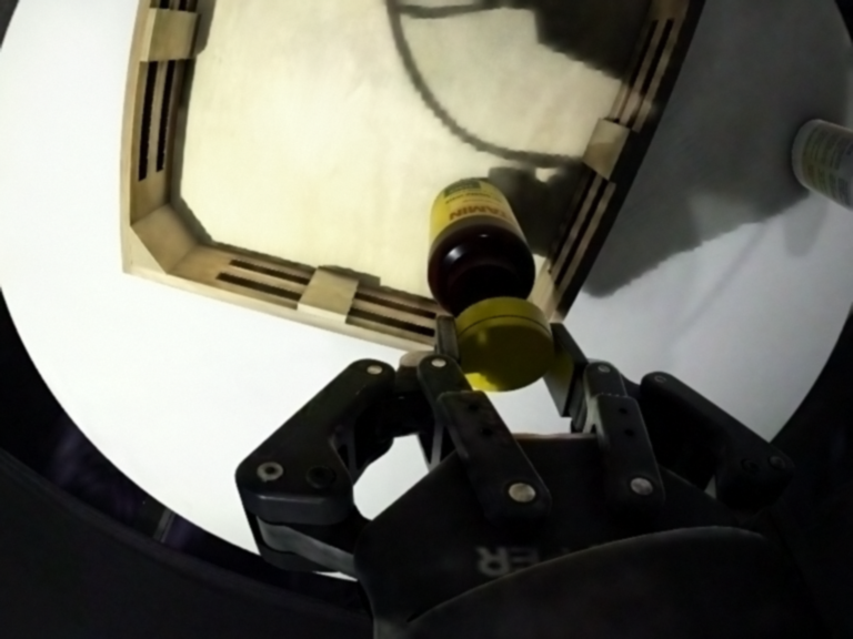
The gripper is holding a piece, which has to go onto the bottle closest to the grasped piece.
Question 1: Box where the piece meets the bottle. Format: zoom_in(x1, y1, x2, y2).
zoom_in(400, 230, 570, 400)
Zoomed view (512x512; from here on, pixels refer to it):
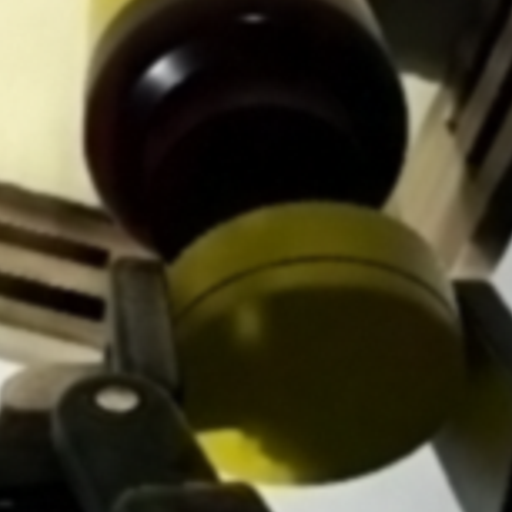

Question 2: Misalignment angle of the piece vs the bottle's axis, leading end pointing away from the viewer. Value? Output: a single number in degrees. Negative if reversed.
-10

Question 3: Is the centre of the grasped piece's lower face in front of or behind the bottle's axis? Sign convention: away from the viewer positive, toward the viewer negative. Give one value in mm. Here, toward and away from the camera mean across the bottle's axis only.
+7.8

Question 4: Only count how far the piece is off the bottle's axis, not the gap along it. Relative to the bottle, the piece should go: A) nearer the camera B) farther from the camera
A

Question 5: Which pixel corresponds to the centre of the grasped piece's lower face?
(303, 314)

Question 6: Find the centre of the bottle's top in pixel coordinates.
(260, 207)

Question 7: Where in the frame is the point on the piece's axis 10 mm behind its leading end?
(310, 370)

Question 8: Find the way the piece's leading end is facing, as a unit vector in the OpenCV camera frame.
[0.03, -0.69, 0.73]

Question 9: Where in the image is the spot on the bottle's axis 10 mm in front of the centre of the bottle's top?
(267, 244)

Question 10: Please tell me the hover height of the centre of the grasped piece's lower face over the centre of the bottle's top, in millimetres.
16.5 mm

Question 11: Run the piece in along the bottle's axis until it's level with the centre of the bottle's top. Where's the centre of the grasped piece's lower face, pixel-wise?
(289, 249)

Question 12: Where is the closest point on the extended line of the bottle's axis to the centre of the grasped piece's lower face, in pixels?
(272, 270)
